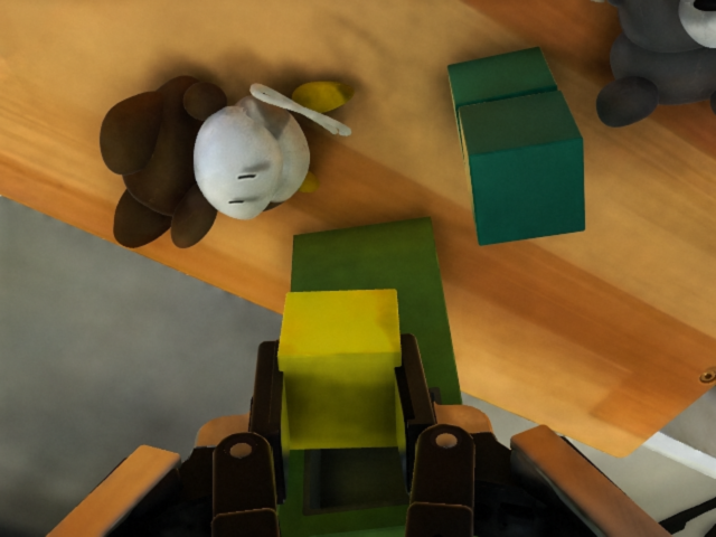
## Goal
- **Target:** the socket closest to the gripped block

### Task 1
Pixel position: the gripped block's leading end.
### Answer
(345, 412)
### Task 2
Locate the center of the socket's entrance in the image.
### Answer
(375, 447)
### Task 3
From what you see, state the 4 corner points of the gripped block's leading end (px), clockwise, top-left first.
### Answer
(294, 380), (398, 377), (402, 447), (286, 450)
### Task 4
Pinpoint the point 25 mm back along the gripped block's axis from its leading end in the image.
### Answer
(341, 334)
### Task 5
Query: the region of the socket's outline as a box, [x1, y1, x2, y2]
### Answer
[309, 391, 447, 509]
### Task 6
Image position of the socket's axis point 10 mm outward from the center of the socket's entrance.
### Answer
(369, 421)
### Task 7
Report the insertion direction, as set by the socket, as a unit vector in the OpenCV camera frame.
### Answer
[0.15, 0.78, 0.61]
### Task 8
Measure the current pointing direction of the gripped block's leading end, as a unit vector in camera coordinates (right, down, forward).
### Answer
[0.04, 0.87, 0.50]
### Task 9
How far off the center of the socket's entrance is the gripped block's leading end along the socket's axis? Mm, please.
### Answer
5 mm
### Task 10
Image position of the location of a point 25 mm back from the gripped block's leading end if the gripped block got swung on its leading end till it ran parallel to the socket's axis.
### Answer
(329, 344)
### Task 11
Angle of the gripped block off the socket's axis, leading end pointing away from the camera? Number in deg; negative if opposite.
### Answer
-7.2
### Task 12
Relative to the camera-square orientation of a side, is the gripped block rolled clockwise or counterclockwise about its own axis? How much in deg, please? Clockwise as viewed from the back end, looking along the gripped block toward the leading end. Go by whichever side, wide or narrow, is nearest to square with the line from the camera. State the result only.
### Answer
Clockwise, 3.0°
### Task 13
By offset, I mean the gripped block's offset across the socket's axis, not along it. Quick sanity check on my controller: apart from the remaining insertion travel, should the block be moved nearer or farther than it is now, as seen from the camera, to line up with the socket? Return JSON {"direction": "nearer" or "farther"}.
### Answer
{"direction": "nearer"}
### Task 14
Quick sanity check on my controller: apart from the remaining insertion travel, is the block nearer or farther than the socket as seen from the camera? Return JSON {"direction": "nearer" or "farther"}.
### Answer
{"direction": "farther"}
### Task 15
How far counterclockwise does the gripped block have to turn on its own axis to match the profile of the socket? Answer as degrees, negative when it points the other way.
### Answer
+0.9
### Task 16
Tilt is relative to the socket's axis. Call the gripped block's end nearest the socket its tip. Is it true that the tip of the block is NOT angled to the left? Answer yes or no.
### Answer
no
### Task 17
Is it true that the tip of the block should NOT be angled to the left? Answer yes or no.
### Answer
yes
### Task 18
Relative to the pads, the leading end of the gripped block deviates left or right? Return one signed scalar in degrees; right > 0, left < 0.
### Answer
+0.1
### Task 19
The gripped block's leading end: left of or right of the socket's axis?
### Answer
Left
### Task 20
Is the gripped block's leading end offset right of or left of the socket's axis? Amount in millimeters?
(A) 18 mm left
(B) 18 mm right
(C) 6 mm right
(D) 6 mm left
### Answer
D
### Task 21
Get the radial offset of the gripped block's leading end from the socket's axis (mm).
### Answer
11 mm
